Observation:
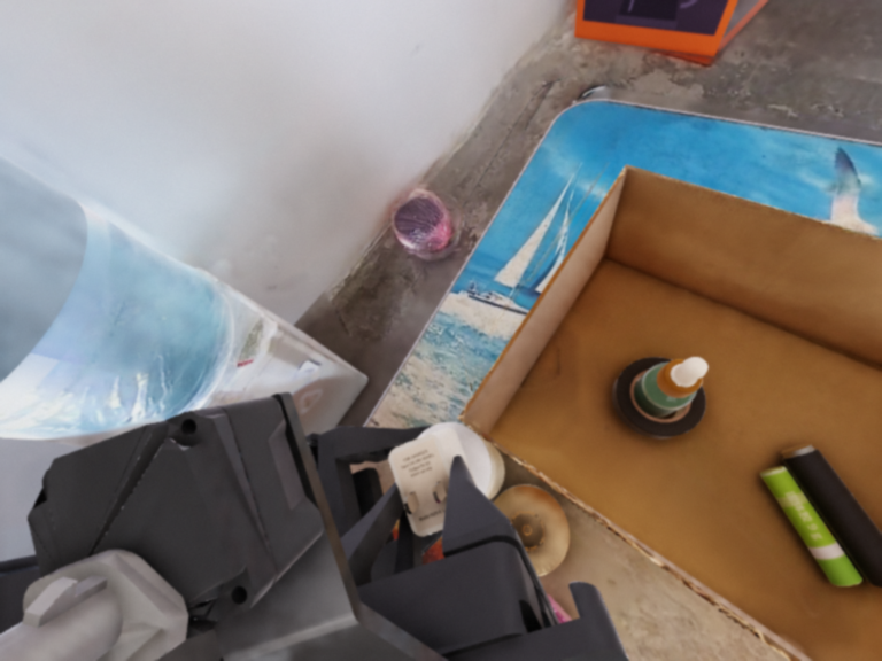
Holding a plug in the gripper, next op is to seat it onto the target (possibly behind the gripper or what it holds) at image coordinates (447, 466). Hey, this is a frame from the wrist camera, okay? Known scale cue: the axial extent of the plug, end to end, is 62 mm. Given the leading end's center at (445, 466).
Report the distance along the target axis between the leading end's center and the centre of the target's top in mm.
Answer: Can't tell exactly when looking along the axis: probably 0 to 18 mm. A side view would help.

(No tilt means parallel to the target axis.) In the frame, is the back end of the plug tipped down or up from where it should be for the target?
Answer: down

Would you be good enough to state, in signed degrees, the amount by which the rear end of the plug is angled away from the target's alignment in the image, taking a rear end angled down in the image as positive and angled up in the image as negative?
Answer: +10°
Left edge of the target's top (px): (405, 467)

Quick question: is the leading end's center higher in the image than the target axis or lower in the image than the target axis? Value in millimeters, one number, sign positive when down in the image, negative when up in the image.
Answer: 0

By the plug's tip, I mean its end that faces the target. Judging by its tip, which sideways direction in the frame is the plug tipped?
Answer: Left

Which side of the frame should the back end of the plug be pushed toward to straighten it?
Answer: Left
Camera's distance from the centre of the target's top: 22.6 cm
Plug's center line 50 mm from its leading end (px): (424, 485)
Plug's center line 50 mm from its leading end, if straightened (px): (420, 463)
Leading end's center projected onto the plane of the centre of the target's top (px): (447, 466)
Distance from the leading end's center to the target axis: 0 mm
